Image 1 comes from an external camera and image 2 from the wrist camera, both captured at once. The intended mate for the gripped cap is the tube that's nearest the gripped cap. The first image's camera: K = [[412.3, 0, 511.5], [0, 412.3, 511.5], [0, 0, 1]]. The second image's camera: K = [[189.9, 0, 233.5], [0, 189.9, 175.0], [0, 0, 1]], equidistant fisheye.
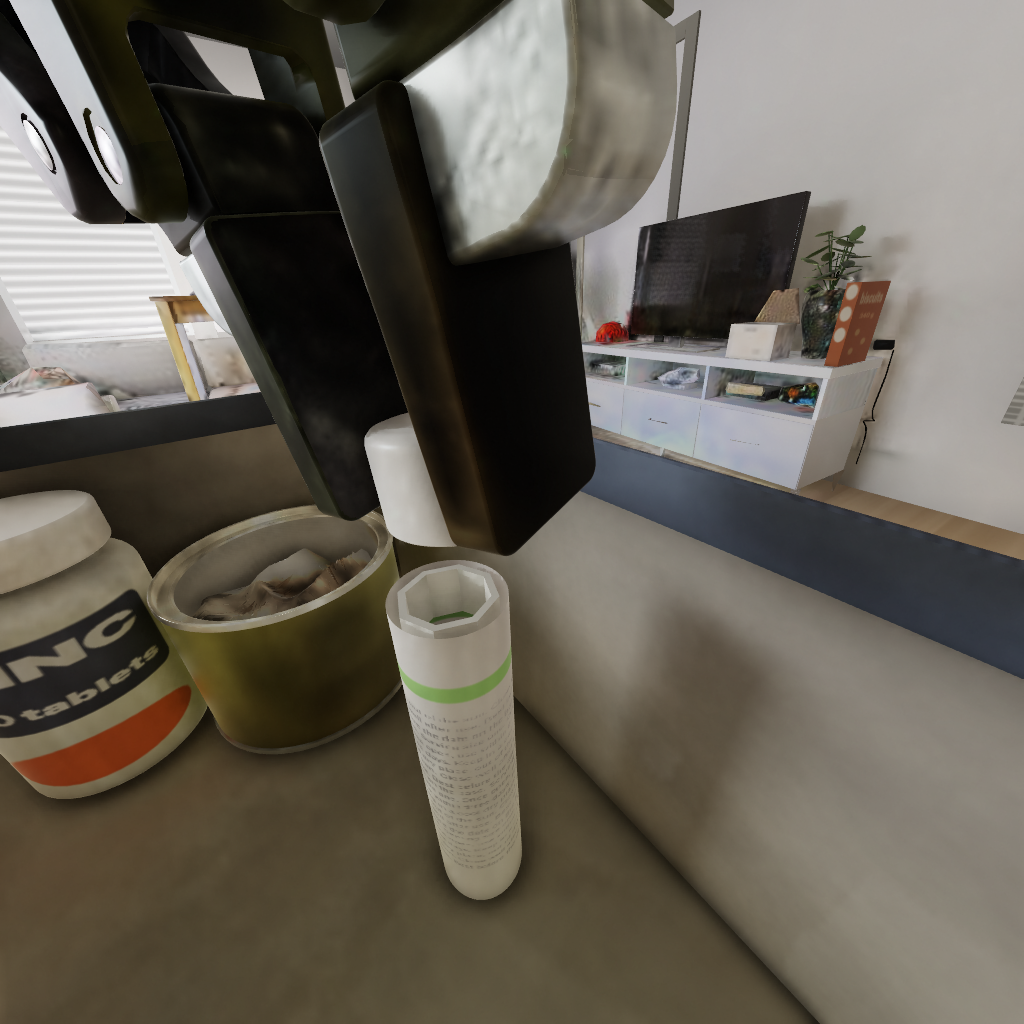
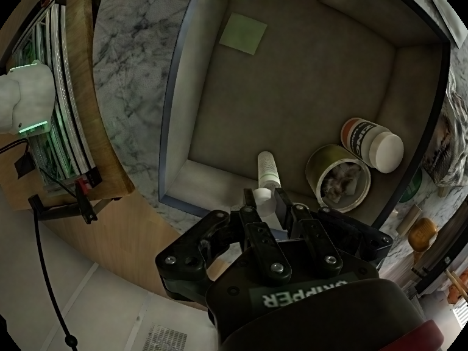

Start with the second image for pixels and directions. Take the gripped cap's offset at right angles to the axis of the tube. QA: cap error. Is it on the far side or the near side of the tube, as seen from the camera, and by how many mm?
Near side, 4 mm
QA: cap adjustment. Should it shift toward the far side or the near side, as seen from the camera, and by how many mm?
Far side, 4 mm
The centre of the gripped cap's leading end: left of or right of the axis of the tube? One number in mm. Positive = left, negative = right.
9
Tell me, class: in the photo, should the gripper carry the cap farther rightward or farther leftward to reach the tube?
It should carry it farther rightward.
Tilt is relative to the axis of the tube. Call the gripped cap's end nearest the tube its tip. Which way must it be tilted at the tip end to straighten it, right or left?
right
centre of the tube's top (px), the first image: (447, 594)
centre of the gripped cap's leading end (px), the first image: (468, 508)
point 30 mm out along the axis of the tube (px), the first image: (425, 440)
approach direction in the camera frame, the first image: [0.04, 0.89, 0.46]
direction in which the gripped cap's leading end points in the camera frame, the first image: [0.13, 0.91, 0.39]
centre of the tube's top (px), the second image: (270, 189)
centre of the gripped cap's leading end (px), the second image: (261, 199)
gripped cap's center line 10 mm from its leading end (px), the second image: (263, 205)
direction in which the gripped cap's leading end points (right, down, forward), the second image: [-0.02, -0.43, 0.90]
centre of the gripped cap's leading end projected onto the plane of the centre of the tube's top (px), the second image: (260, 187)
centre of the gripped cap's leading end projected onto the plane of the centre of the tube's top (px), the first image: (479, 620)
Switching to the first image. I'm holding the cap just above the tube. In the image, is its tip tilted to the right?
Yes
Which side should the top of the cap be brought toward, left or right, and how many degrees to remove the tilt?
Right, 4°
